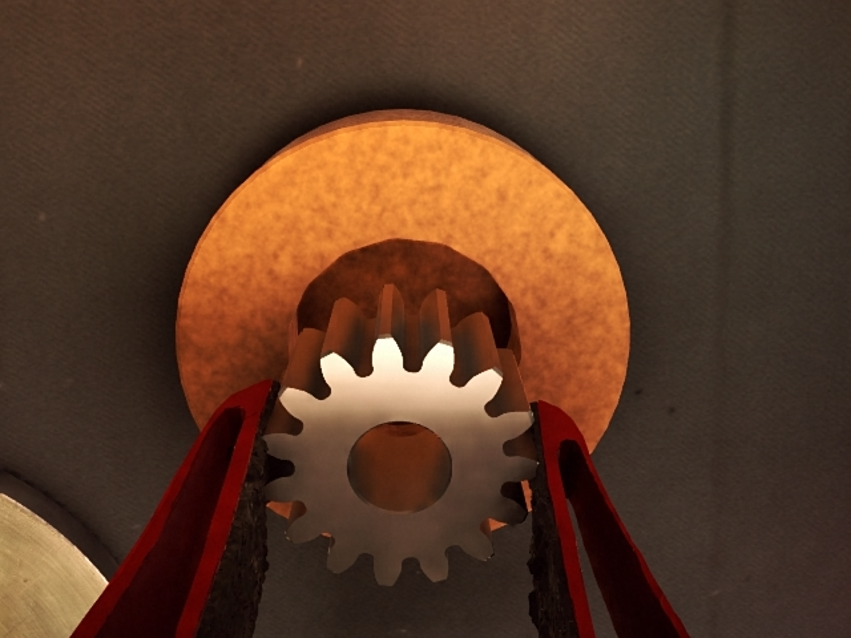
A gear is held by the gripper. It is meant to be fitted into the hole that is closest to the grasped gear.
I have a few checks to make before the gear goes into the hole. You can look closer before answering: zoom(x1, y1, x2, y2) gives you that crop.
zoom(120, 190, 560, 630)
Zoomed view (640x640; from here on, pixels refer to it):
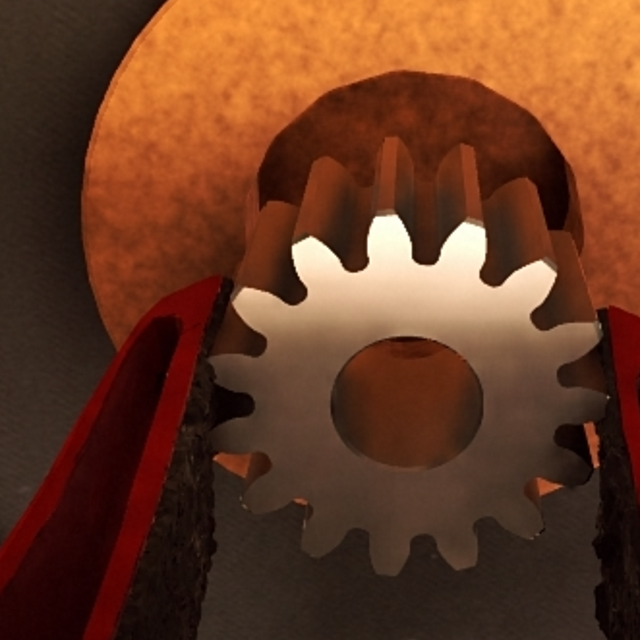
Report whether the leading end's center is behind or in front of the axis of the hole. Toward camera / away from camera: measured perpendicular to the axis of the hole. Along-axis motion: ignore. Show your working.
Leading end at (409, 302), hole at (414, 236)
Gap along the axis ≈ 13.7 mm
Pushed straight in, it lands at (409, 260)
Its miss has a component of 23.7 px away from the viewer
Scale that way ≈ 7.11 px/mm
Offset = 23.7 / 7.11 = 3.3 mm
So: behind
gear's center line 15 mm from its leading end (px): (408, 358)
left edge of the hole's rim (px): (243, 240)
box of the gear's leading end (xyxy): [236, 137, 581, 454]
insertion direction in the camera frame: [-0.03, -0.31, 0.95]
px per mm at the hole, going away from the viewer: 7.2
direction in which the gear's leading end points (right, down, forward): [-0.02, -0.33, 0.94]
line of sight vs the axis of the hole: 20 degrees
